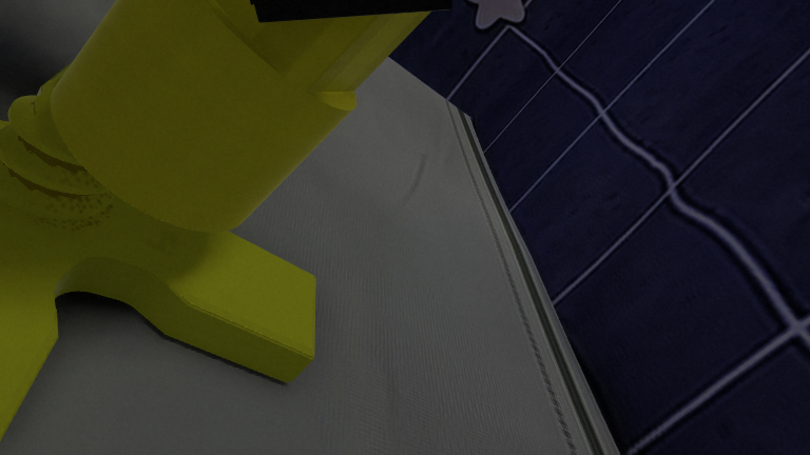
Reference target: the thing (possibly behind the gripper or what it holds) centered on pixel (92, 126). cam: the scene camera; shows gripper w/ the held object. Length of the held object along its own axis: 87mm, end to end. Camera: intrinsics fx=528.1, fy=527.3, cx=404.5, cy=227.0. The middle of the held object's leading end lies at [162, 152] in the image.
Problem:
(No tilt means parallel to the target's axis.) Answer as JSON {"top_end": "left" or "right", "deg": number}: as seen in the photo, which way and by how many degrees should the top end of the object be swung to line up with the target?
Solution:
{"top_end": "left", "deg": 6}
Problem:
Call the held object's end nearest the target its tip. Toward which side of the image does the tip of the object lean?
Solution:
Left
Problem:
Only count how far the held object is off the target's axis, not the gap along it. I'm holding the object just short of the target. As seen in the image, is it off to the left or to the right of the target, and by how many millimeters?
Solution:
To the right, 12.6 mm
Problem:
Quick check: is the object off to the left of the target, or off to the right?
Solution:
It's off to the right.
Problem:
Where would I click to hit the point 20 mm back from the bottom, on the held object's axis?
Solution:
[223, 81]
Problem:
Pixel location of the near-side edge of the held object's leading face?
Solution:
[135, 210]
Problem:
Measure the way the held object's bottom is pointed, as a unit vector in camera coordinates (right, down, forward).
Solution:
[-0.71, 0.62, 0.32]
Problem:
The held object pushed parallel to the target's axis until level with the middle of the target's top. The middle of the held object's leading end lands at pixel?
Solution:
[156, 161]
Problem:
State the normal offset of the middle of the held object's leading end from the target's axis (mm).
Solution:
12.6
